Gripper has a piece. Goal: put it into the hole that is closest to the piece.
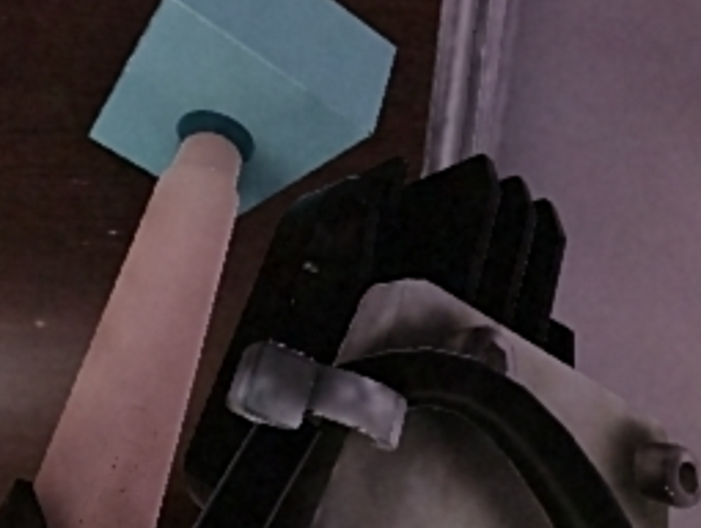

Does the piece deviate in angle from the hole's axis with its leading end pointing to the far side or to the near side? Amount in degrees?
9.7 degrees to the far side
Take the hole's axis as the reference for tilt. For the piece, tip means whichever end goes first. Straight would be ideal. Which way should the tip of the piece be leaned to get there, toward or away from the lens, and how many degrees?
Toward the lens, 9.7°
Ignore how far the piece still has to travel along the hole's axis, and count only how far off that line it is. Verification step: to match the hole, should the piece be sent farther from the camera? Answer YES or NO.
NO
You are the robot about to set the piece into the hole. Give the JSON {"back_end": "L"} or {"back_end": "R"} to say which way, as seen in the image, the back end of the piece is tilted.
{"back_end": "R"}
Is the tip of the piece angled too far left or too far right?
Too far left
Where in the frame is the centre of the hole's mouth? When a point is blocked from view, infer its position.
(215, 139)
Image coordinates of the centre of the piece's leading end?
(210, 155)
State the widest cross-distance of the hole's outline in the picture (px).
82
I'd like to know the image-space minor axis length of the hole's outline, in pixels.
50
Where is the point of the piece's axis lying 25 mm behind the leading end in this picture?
(194, 202)
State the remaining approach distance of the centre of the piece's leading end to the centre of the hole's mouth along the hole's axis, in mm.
5.1 mm
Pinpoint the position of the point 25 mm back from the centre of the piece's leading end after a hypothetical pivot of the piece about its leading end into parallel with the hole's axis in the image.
(189, 207)
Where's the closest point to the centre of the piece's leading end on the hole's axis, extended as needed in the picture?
(210, 149)
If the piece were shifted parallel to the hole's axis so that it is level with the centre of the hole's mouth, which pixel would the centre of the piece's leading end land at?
(214, 145)
